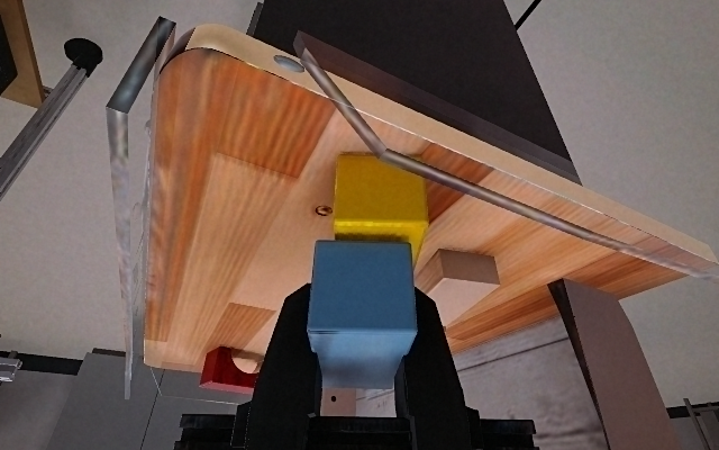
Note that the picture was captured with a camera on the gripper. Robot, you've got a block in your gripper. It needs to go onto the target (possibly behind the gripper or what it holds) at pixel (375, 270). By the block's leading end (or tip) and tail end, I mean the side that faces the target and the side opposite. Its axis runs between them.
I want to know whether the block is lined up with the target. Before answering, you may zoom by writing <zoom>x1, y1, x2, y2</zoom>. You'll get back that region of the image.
<zoom>240, 160, 510, 430</zoom>
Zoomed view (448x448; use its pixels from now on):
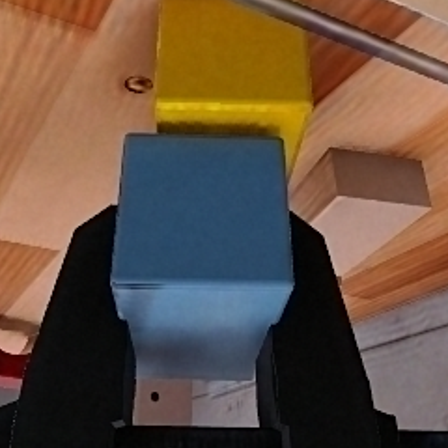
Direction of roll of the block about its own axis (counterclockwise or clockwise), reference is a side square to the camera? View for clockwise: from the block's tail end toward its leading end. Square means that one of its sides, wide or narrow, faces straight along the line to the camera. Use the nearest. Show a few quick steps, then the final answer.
Across its leading end, its midline runs from [133, 207] to [265, 210]
Square to the camera, that would run from [133, 208] to [265, 210]
So it's rolled about 2° clockwise
=> clockwise
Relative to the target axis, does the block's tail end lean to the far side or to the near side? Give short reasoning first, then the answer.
Leading end at [199, 209]
20 mm back along its center line: [198, 299]
If it were straight, that would be at [197, 300]
The difference has a component of 1.4 px to the near side
At about 1.5 px/mm, that's 1.4 / 1.5 = 0.9 mm
Its tail end leans asin(0.9 / 20) = 3° that way, so its leading end points to the far side
=> near side
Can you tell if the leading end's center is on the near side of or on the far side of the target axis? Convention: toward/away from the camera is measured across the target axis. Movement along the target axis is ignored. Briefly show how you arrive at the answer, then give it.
Leading end at [199, 209], target at [224, 183]
Gap along the axis ≈ 3.8 mm
Pushed straight on, it lands at [199, 193]
Its miss has a component of 10.4 px to the far side
Scale that way ≈ 2.05 px/mm
Offset = 10.4 / 2.05 = 5.1 mm
=> far side
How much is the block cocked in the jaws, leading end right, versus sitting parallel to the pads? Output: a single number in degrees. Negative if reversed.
0
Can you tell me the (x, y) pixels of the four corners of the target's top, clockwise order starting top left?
[151, 103], [316, 107], [274, 237], [162, 235]
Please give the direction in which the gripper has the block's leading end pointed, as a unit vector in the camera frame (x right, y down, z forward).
[0.01, -0.80, 0.60]
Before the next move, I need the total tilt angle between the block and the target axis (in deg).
3
